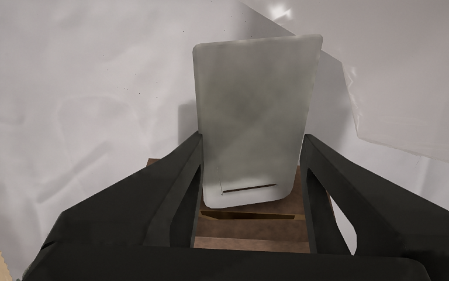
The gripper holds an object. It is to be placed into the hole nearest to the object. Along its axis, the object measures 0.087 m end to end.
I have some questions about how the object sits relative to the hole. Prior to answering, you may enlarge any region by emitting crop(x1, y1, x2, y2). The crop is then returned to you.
crop(100, 0, 350, 250)
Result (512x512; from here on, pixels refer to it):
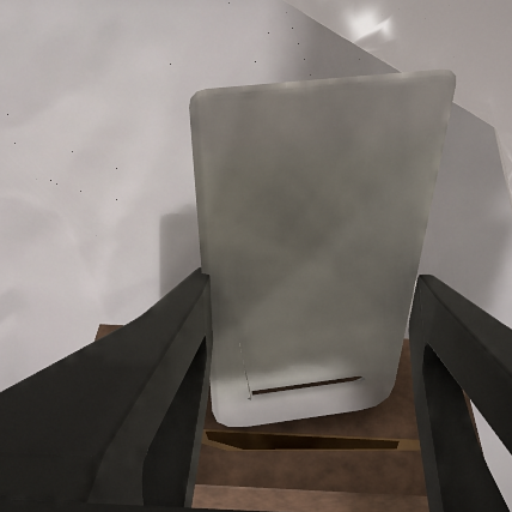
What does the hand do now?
Shift the object 0.5 cm toward the camera. Then push it straight in.
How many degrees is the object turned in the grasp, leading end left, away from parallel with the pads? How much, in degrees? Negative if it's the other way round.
0
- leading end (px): [303, 419]
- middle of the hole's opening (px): [302, 444]
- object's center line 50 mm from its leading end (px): [315, 260]
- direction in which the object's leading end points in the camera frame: [0.00, 0.74, 0.67]
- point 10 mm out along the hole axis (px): [305, 418]
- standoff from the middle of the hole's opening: 0.3 cm
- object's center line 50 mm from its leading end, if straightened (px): [321, 258]
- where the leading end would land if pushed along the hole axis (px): [302, 427]
